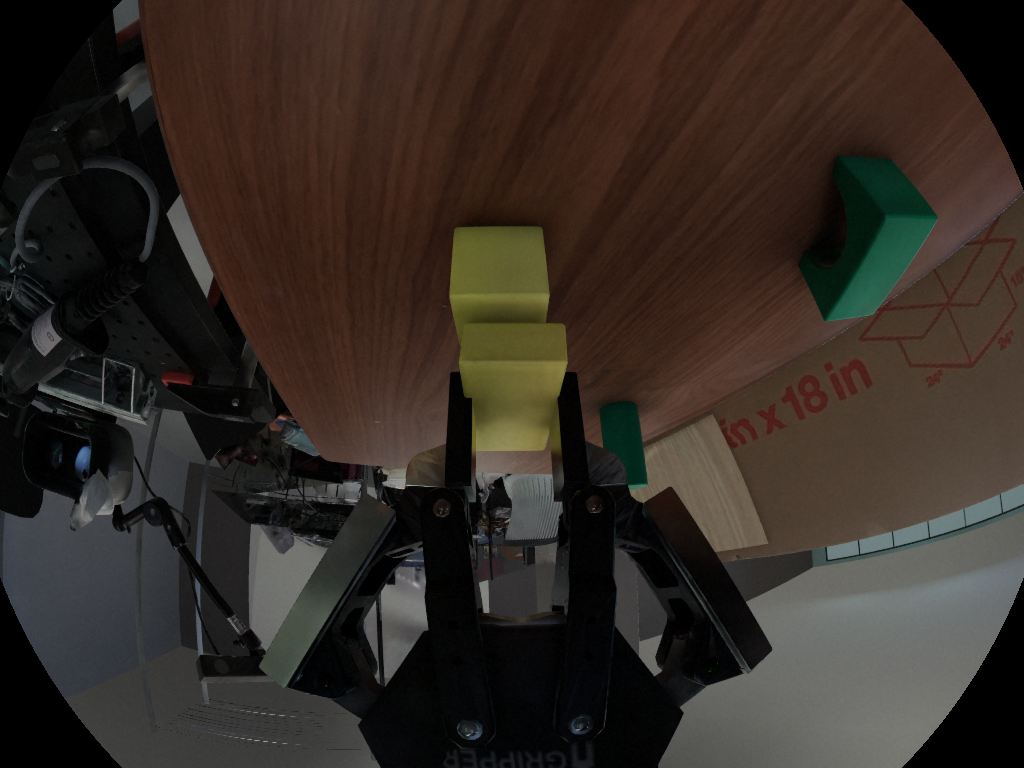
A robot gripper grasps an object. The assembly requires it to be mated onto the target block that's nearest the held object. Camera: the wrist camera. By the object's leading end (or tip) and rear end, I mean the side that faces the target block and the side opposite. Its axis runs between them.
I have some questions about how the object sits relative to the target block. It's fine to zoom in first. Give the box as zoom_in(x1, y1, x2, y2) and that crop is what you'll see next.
zoom_in(400, 260, 600, 460)
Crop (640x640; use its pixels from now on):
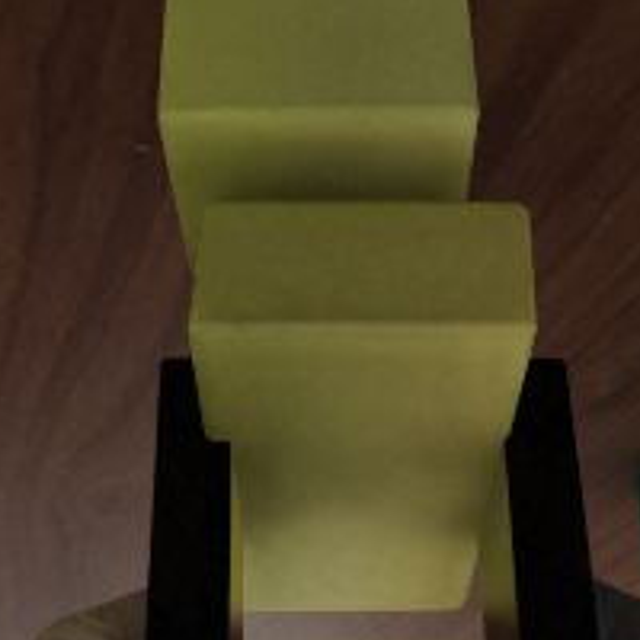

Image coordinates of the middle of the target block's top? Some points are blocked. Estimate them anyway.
(321, 208)

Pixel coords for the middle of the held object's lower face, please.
(358, 381)

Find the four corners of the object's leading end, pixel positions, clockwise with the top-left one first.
(203, 195), (529, 196), (462, 507), (241, 509)

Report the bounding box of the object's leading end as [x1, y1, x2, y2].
[203, 195, 529, 509]

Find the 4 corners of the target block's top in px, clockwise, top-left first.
(154, 119), (488, 114), (456, 281), (187, 286)

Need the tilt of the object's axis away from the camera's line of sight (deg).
57°

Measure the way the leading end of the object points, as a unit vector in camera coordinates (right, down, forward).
[-0.02, -0.85, 0.53]

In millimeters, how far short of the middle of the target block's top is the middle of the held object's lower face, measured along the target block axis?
9 mm

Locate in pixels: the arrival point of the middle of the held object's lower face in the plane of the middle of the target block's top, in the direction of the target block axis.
(355, 308)

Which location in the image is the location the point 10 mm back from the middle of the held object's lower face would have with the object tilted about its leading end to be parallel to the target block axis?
(361, 468)

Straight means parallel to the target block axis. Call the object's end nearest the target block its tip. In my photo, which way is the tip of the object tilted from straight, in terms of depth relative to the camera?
Away from the camera

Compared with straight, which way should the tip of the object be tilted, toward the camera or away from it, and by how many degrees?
Toward the camera, 8°

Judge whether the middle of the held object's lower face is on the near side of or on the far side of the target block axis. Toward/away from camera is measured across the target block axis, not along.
Far side

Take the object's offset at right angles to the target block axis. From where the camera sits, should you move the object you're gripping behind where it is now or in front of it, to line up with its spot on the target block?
In front

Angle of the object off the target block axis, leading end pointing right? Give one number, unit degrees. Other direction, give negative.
1
